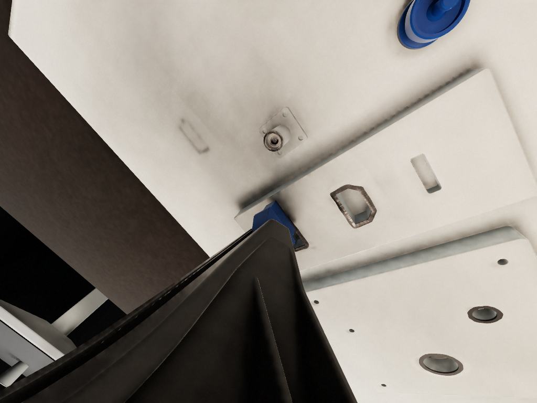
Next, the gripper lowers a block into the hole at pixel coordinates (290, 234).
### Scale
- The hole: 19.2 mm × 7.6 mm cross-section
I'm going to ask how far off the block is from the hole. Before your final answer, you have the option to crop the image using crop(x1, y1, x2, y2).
crop(230, 170, 340, 280)
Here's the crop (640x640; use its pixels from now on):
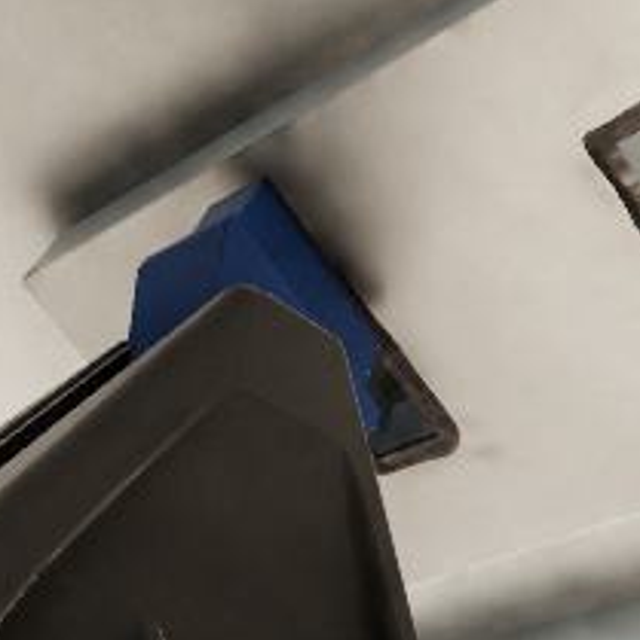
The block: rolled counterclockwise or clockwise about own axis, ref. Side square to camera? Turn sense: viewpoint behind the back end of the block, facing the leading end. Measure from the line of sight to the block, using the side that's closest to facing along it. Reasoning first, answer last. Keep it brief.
Across its leading end, its midline runs from [237, 190] to [354, 348]
Square to the camera, that would run from [206, 223] to [388, 319]
So it's rolled about 31° clockwise
So: Clockwise
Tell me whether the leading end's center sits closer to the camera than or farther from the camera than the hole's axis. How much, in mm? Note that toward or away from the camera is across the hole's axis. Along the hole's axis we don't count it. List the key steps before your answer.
Leading end at [297, 271], hole at [349, 373]
Gap along the axis ≈ 2.5 mm
Pushed straight in, it lands at [304, 256]
Its miss has a component of 89.9 px closer to the camera
Scale that way ≈ 8.69 px/mm
Offset = 89.9 / 8.69 = 10.3 mm
So: Closer, 10.3 mm
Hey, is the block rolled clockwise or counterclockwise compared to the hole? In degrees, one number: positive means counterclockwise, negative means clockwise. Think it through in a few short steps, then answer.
Across its leading end, its midline runs from [237, 190] to [354, 348]
Matched to the hole, that would run from [236, 191] to [355, 348]
So it's rolled about 1° clockwise
So: -1
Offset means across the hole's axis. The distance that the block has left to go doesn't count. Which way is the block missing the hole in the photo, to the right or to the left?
It's missing it to the left.
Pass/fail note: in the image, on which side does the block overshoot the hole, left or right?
Left
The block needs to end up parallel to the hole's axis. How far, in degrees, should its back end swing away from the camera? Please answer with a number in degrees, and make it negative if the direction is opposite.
0
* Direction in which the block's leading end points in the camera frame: [0.32, -0.45, 0.83]
